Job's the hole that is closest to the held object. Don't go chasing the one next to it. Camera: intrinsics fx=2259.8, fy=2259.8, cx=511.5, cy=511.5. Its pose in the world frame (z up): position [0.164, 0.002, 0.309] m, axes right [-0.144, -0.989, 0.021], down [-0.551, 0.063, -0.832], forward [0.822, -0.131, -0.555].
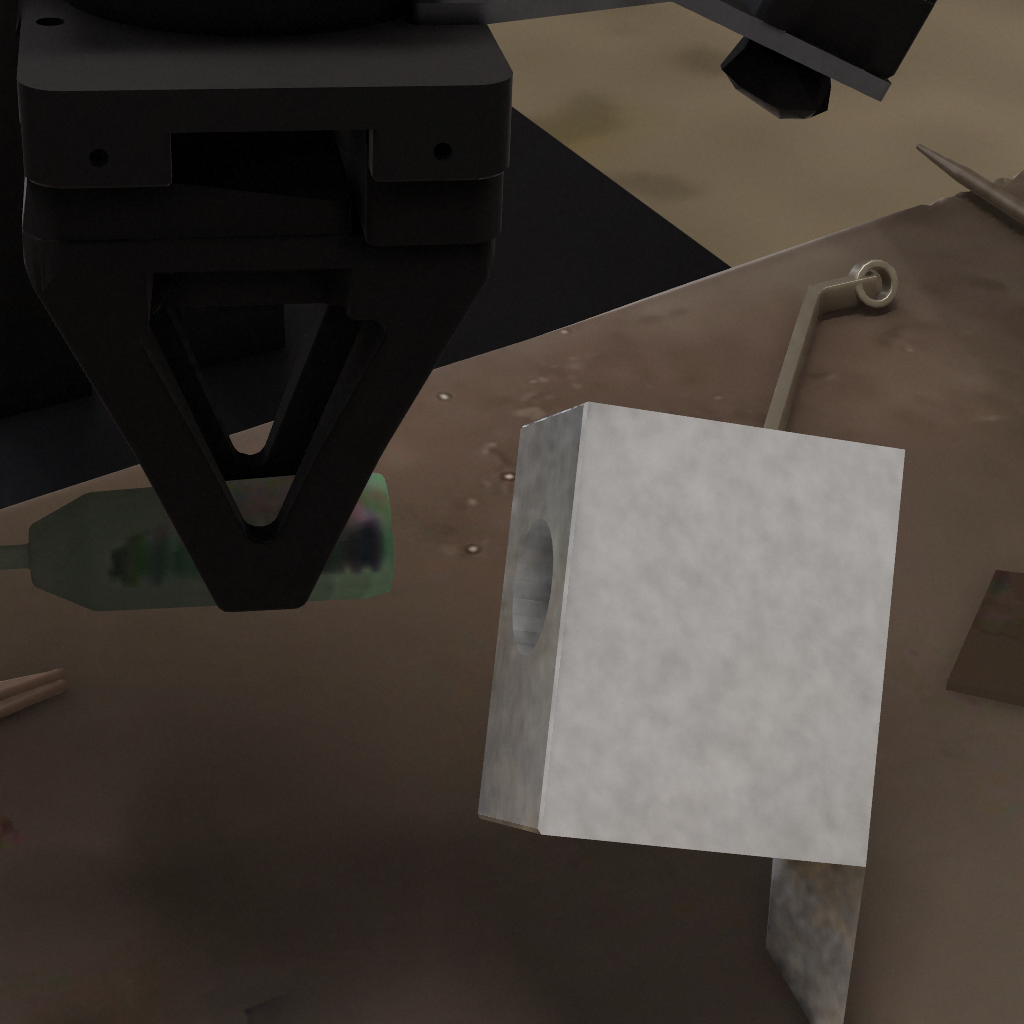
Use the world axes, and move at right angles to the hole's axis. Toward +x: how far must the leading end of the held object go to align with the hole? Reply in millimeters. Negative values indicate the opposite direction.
-7.3
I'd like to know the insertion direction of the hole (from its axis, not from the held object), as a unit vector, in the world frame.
[0.00, -0.97, -0.23]
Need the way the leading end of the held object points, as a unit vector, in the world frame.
[0.02, -1.00, -0.01]
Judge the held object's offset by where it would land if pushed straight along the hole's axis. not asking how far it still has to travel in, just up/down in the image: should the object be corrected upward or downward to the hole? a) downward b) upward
a
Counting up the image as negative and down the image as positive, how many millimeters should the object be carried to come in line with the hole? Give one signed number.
+5.9 mm
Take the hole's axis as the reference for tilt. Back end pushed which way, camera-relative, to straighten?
Toward the camera.
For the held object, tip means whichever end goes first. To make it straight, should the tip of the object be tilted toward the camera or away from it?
The tip should be tilted 6° away from the camera.
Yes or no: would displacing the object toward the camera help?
Yes
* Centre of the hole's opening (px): (532, 586)
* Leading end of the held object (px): (386, 532)
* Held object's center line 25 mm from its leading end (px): (239, 542)
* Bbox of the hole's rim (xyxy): [512, 518, 553, 655]
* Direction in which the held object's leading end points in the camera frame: [0.99, -0.06, 0.16]
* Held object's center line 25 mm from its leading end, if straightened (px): (241, 513)
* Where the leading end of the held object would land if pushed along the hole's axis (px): (529, 551)
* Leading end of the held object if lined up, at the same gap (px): (388, 568)
